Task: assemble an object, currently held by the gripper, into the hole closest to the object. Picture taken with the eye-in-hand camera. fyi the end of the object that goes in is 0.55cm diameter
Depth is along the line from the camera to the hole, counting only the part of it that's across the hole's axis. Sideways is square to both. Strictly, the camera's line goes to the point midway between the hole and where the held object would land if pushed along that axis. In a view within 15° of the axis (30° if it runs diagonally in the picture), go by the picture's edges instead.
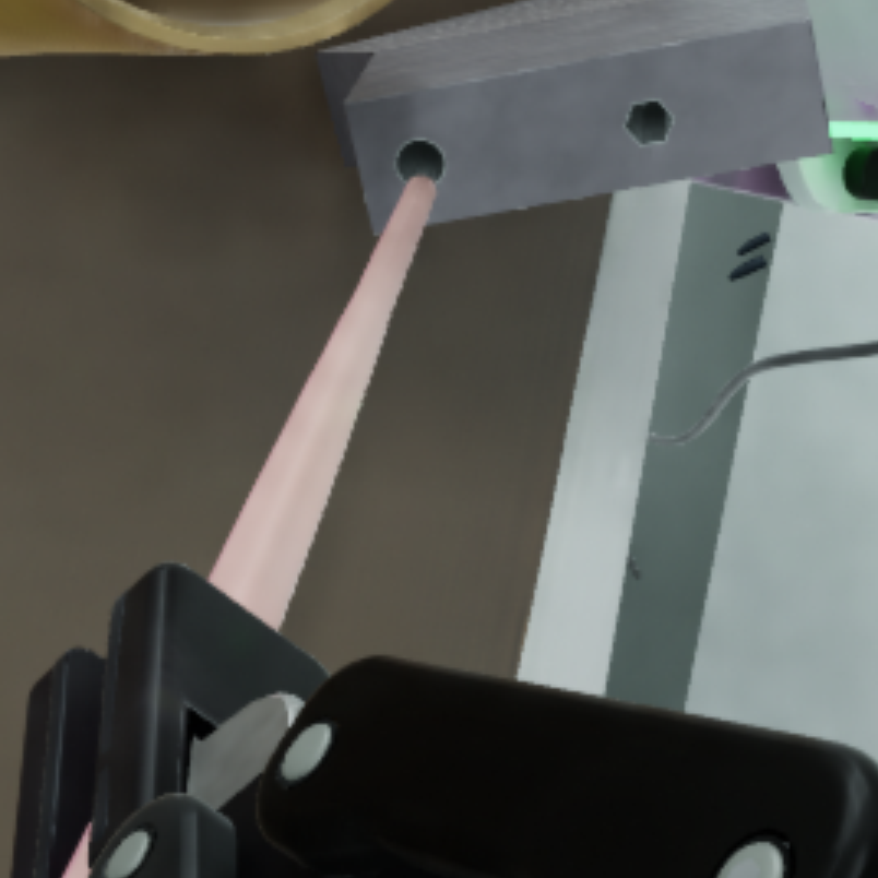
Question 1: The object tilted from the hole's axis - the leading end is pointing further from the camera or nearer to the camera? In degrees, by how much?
1° further
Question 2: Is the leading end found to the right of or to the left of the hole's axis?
right
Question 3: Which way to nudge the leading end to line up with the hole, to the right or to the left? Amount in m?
0.0019 m left
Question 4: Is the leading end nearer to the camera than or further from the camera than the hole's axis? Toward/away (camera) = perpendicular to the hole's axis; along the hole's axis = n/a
nearer
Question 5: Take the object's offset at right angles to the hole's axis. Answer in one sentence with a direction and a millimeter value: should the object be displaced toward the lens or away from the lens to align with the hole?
It should be displaced 2.7 mm away from the lens.
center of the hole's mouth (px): [420, 163]
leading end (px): [421, 189]
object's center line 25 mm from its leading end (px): [404, 229]
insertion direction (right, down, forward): [0.07, -0.28, 0.96]
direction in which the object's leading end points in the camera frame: [0.07, -0.27, 0.96]
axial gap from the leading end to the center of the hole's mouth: 0.0229 m
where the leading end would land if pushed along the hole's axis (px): [436, 154]
